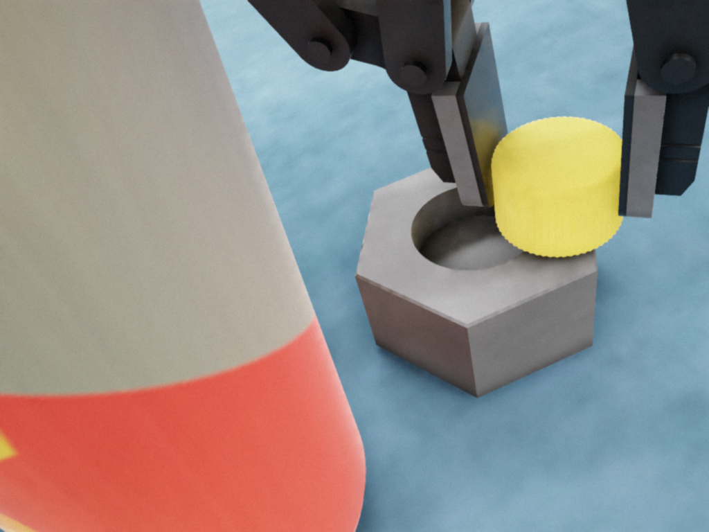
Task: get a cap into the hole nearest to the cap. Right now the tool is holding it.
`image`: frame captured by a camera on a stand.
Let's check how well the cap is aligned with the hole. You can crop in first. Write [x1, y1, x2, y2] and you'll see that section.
[269, 0, 709, 440]
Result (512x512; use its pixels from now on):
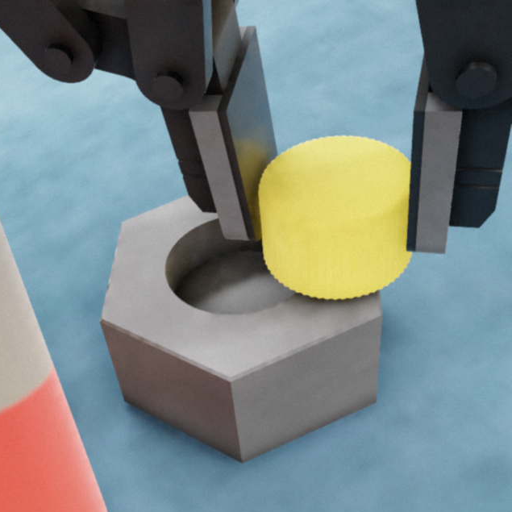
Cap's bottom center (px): (335, 248)
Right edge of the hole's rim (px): (312, 256)
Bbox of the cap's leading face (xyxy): [263, 202, 412, 300]
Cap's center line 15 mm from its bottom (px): (335, 192)
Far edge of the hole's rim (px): (237, 215)
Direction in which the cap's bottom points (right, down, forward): [0.22, 0.67, 0.71]
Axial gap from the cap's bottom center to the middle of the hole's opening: 1.0 mm
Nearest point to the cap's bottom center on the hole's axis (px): (236, 257)
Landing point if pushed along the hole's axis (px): (335, 252)
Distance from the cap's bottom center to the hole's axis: 20.4 mm
